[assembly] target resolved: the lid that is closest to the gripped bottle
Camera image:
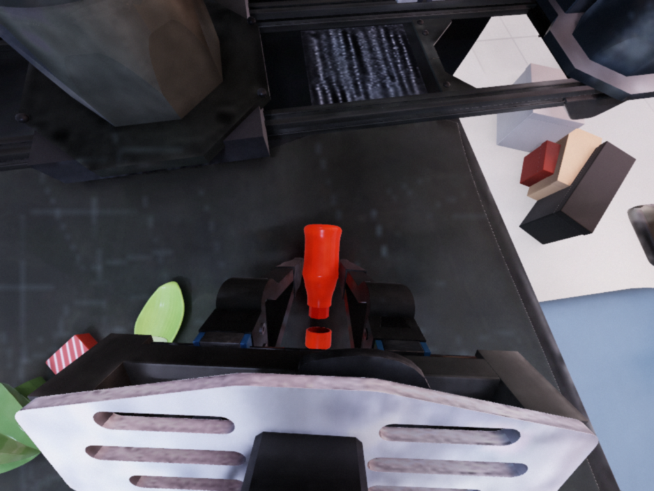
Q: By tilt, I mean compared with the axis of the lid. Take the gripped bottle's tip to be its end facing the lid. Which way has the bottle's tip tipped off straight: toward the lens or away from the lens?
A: Away from the lens, by 7.4°.
